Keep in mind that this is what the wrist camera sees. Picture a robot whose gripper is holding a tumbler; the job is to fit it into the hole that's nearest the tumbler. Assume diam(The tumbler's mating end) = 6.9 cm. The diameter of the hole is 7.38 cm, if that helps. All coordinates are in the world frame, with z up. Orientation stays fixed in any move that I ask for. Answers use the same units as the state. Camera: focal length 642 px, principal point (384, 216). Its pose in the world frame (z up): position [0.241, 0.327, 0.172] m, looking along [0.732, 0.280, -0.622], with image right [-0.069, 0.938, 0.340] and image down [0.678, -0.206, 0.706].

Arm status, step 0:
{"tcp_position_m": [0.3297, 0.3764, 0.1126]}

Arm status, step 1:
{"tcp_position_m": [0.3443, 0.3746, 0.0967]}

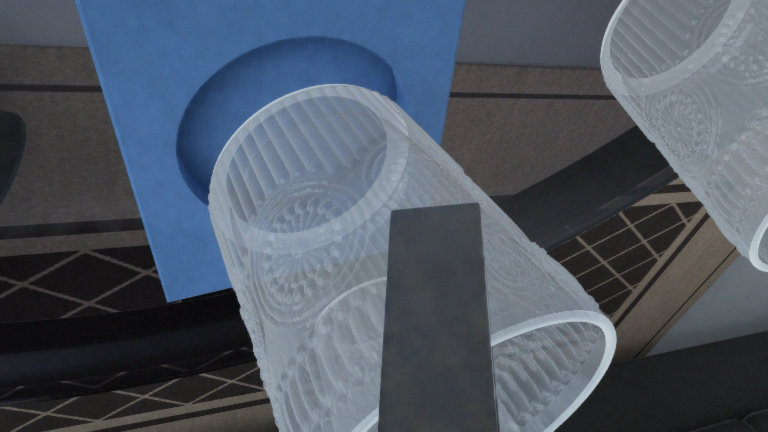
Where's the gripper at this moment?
[0.3443, 0.3746, 0.0967]

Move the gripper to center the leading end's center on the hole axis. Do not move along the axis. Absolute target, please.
[0.3372, 0.3726, 0.0967]
